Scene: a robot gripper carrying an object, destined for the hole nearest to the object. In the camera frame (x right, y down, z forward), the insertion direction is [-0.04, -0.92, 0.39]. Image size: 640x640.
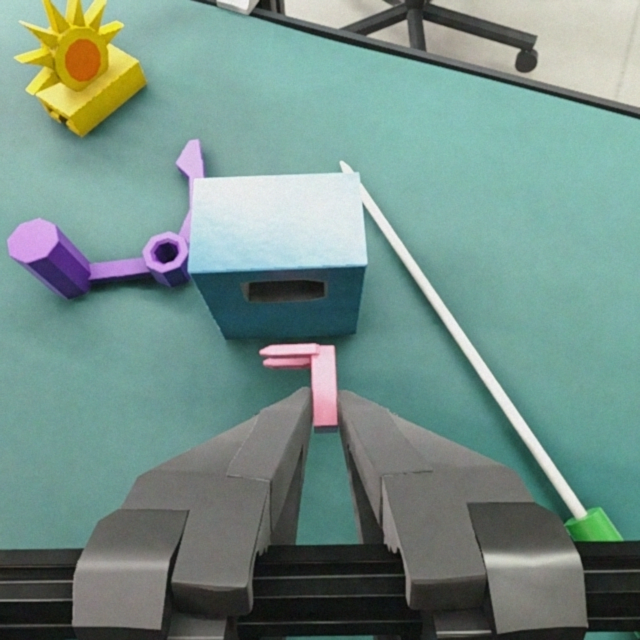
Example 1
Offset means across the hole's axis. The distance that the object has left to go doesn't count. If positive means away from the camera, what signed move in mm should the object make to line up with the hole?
-9 mm

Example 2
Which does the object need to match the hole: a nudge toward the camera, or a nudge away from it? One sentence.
It needs a nudge toward the camera.

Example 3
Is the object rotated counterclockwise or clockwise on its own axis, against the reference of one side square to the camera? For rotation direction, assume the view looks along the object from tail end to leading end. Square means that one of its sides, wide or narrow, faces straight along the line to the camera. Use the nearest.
counterclockwise

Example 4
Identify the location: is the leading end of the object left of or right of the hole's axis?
right

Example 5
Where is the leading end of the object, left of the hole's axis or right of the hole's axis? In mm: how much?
4 mm right

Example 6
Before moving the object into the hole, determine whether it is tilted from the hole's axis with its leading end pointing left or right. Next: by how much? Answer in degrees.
0.5° right

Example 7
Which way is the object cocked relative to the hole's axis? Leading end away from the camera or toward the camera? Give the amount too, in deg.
3.6° away
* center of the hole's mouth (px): (285, 291)
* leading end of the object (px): (297, 352)
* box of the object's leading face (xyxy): [260, 343, 333, 361]
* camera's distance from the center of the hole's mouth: 16.9 cm
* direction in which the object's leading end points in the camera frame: [-0.04, -0.89, 0.45]
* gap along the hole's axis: 19 mm
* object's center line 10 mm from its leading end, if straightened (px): (298, 380)
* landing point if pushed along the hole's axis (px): (296, 302)
